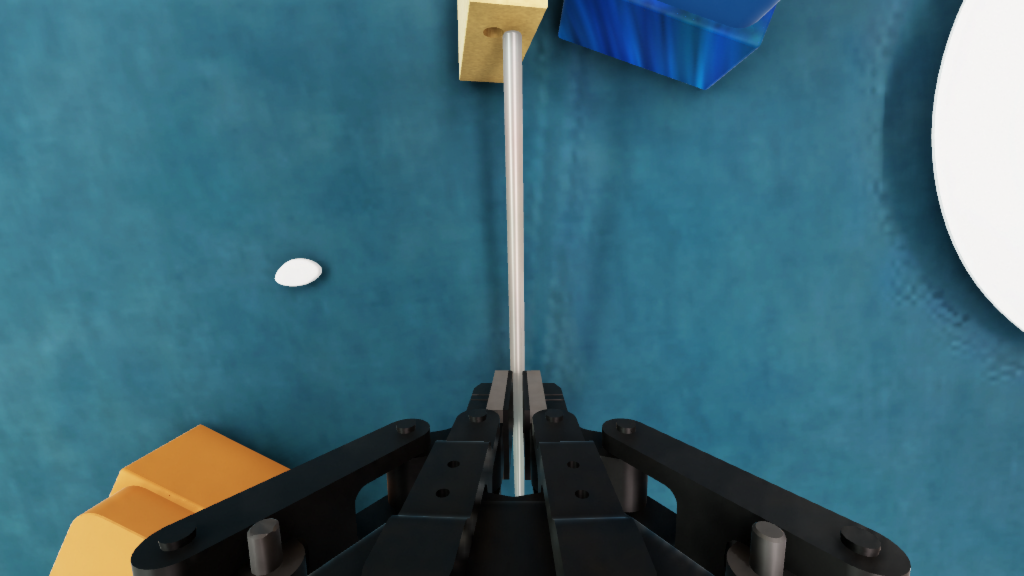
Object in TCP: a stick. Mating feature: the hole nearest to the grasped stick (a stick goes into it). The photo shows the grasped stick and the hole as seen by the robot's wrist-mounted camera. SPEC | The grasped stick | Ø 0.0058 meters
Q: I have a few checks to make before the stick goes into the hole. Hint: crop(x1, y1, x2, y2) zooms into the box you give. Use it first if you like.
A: crop(450, 0, 600, 150)
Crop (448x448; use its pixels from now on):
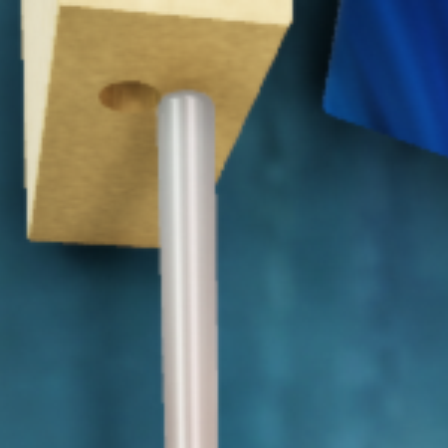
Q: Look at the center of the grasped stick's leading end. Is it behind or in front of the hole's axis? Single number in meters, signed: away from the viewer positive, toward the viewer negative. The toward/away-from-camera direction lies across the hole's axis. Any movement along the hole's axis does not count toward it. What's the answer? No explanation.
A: -0.0042
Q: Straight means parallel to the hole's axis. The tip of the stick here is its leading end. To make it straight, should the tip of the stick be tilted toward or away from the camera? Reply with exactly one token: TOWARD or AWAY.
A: AWAY
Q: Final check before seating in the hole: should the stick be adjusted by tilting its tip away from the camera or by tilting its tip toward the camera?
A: It should be adjusted by tilting its tip 8° away from the camera.
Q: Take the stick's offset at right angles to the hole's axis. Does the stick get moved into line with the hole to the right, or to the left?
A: left
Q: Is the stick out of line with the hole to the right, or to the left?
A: right
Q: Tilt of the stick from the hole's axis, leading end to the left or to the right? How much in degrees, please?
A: 1° left
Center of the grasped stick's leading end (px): [185, 97]
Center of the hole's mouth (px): [130, 97]
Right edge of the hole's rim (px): [161, 97]
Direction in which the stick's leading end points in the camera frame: [-0.02, -0.97, -0.25]
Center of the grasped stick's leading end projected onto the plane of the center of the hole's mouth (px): [185, 76]
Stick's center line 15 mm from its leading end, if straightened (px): [187, 252]
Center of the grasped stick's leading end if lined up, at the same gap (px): [130, 118]
